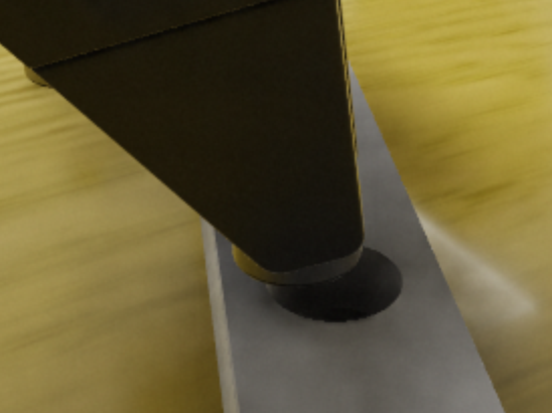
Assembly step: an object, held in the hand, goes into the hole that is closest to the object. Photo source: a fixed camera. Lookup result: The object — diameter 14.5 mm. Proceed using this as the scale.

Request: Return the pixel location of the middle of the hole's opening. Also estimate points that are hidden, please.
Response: (334, 279)
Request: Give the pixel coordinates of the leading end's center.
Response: (297, 253)
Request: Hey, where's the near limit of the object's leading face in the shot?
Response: (296, 290)
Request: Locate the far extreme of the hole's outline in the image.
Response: (332, 242)
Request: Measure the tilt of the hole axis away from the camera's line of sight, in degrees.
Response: 56
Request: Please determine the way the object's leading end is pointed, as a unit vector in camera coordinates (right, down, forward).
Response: [0.04, 0.95, 0.32]
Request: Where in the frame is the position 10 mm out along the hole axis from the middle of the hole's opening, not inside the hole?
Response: (334, 202)
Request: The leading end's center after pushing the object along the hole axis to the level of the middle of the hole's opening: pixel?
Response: (297, 272)
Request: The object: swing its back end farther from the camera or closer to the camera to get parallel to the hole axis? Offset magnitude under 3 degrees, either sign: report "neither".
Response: neither
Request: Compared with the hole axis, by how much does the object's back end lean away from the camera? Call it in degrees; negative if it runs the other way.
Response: 1
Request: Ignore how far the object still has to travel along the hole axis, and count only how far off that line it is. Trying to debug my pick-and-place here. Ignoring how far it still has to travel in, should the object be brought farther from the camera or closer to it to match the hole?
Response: Closer
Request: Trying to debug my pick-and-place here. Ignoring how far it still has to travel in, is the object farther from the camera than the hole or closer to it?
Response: Farther
